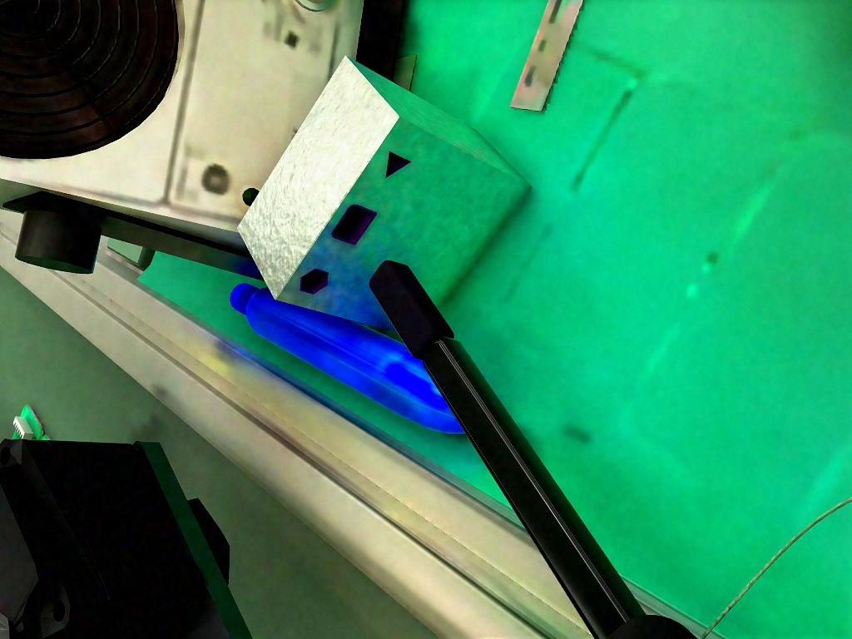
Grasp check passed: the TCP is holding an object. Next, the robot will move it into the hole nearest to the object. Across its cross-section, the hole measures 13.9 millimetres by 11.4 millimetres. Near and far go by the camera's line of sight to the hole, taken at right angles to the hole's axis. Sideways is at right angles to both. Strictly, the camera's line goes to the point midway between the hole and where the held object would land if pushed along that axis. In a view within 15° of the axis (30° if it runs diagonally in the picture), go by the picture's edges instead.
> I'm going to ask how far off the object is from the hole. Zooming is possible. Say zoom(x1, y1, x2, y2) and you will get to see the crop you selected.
zoom(280, 170, 490, 380)
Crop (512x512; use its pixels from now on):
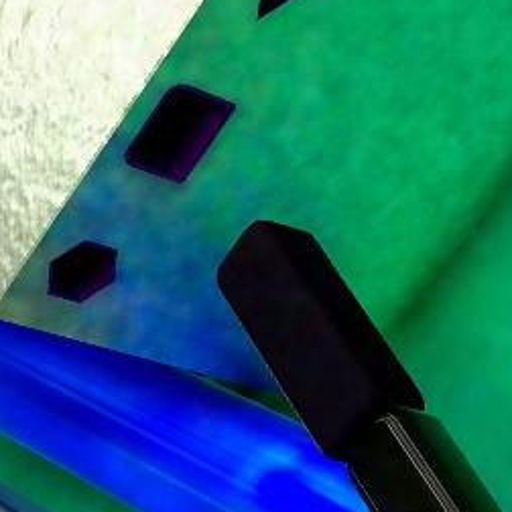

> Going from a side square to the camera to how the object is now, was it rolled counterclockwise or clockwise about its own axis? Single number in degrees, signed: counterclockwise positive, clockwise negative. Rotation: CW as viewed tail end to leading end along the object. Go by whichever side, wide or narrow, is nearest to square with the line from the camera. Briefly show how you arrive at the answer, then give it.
Across its leading end, its midline runs from (232, 279) to (278, 217)
Square to the camera, that would run from (220, 271) to (290, 226)
So it's rolled about 30° counterclockwise
Final answer: +30

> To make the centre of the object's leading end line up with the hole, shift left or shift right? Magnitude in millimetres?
0.4 mm right

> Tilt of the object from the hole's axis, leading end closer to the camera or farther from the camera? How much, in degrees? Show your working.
Leading end at (255, 249)
50 mm back along its center line: (424, 506)
If it were straight, that would be at (425, 494)
The difference has a component of 9.7 px farther from the camera
At about 4.61 px/mm, that's 9.7 / 4.61 = 2.1 mm
Its tail end leans asin(2.1 / 50) = 2° that way, so its leading end points closer to the camera
Final answer: 2 deg closer

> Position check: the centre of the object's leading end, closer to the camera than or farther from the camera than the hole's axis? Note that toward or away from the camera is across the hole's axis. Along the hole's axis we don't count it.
Closer

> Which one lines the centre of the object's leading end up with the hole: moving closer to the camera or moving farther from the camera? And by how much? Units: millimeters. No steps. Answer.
2.2 mm farther

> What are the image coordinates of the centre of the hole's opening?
(178, 133)

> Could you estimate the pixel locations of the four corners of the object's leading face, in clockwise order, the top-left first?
(251, 209), (304, 224), (258, 286), (206, 273)

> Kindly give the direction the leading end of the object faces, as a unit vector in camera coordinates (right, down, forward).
[-0.44, -0.67, 0.59]

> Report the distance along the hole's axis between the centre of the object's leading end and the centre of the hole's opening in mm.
30.4 mm

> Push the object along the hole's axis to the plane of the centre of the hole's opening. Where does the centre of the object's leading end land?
(170, 125)

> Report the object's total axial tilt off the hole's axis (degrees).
3
